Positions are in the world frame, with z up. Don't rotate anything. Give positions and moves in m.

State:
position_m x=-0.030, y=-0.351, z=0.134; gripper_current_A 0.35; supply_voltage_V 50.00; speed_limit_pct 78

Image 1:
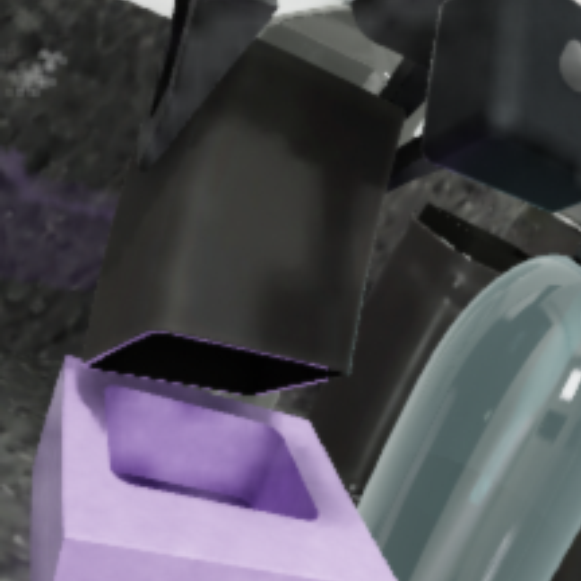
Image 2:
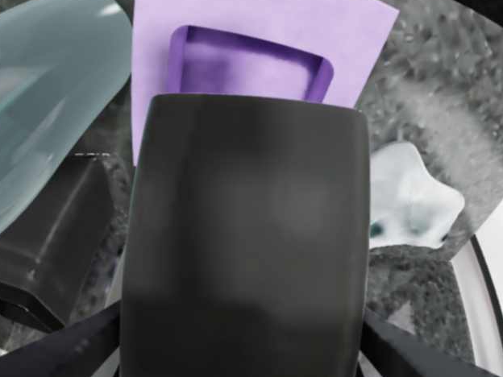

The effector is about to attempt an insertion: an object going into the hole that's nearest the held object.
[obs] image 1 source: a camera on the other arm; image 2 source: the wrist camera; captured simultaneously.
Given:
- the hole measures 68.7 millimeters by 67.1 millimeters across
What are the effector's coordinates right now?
x=-0.030, y=-0.351, z=0.134

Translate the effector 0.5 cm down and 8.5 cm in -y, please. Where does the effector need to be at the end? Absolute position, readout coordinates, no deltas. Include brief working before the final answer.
Now at x=-0.030, y=-0.351, z=0.134
Move by x=0.000, y=-0.085, z=-0.005
x: -0.030 + 0.000 = -0.030
y: -0.351 - 0.085 = -0.436
z: 0.134 - 0.005 = 0.129
Answer: x=-0.030, y=-0.436, z=0.129

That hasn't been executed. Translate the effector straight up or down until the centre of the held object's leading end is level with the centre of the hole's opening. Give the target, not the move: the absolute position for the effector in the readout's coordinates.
x=-0.030, y=-0.351, z=0.109
